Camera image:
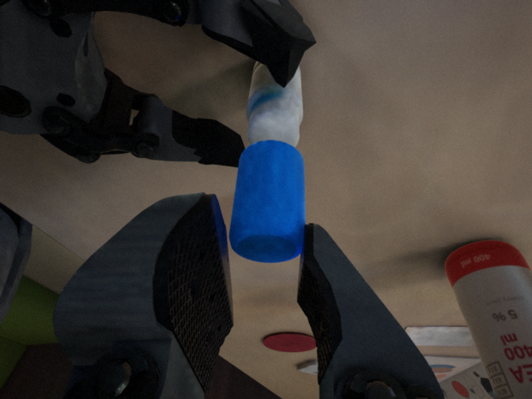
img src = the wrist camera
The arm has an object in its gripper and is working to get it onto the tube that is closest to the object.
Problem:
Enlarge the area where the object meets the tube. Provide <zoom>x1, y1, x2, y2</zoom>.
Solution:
<zoom>120, 50, 360, 290</zoom>
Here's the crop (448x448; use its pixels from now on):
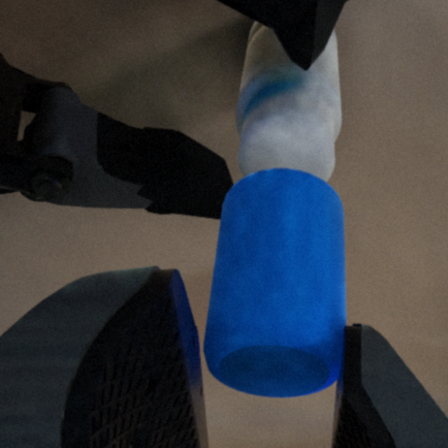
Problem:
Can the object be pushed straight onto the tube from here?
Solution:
Not yet. Tilt the object's back end 6° toward the viewer, pivoting on its leading end. Then guide it straight on.
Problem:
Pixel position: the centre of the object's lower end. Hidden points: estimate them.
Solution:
[282, 213]
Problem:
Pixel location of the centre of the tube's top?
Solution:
[286, 163]
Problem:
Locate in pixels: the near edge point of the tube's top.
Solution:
[288, 119]
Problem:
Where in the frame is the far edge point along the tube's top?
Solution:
[284, 202]
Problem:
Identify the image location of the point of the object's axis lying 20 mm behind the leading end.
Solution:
[278, 293]
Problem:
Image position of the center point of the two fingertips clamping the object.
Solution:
[270, 331]
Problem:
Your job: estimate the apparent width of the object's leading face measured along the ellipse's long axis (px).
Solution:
121
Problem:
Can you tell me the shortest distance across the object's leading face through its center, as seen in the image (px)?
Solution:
85
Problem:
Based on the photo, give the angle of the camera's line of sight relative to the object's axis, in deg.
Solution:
46
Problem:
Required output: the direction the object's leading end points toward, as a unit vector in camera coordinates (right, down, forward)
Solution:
[0.05, -0.80, 0.60]
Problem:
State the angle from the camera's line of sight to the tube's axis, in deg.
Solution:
35
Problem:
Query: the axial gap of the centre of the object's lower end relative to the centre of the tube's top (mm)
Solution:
16.8
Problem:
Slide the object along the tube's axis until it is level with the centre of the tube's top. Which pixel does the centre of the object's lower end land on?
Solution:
[285, 165]
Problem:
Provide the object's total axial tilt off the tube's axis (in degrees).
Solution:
6
